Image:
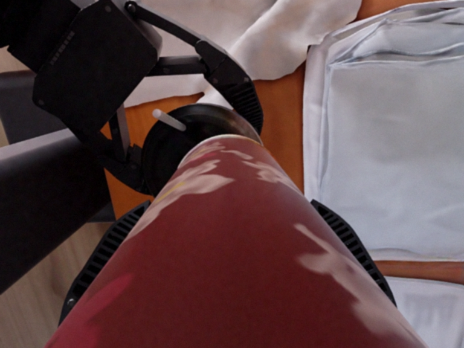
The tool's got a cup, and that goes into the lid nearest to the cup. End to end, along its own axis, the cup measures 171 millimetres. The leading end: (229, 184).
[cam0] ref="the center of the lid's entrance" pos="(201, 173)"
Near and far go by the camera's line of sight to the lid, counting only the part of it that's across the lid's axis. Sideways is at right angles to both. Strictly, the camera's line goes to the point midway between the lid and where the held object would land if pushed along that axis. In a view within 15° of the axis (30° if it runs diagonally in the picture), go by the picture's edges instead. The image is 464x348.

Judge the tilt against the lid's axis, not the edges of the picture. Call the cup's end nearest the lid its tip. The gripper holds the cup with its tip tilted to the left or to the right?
The tip is tilted to the left.
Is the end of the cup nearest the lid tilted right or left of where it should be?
left
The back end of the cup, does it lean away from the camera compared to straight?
No
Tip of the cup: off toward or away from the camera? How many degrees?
Away, 3°
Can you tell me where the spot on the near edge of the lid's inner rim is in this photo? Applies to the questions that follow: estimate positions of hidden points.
(221, 127)
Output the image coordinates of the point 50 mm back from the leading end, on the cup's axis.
(230, 224)
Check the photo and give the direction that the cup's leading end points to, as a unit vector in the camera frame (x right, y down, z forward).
[-0.02, -0.33, 0.94]
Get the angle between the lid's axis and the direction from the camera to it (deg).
23°
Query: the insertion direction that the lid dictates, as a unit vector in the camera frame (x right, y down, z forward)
[0.11, -0.33, 0.94]
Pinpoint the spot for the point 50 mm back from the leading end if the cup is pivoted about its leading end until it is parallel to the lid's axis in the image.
(216, 224)
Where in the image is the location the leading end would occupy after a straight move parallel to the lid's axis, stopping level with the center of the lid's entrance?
(232, 175)
